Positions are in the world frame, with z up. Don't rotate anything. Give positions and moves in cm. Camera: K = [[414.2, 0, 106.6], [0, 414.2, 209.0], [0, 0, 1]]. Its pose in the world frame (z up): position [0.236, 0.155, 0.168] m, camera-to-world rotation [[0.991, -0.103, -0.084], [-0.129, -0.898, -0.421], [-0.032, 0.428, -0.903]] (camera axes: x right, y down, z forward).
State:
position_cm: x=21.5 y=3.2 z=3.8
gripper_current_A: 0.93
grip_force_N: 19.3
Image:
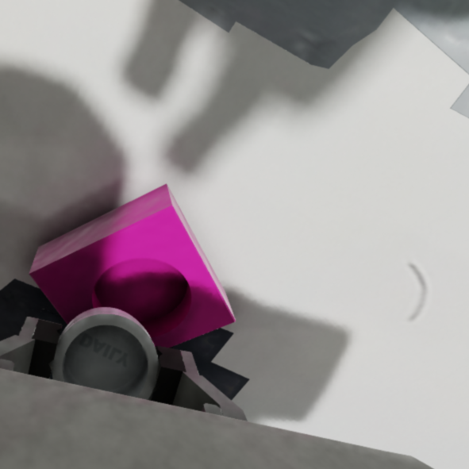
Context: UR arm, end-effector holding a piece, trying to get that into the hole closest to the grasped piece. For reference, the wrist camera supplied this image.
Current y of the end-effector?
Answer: 3.2 cm
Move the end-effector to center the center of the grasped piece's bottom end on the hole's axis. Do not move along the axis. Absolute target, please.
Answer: x=23.3 y=4.6 z=3.8
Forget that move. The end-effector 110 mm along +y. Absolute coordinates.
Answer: x=21.5 y=14.2 z=3.8
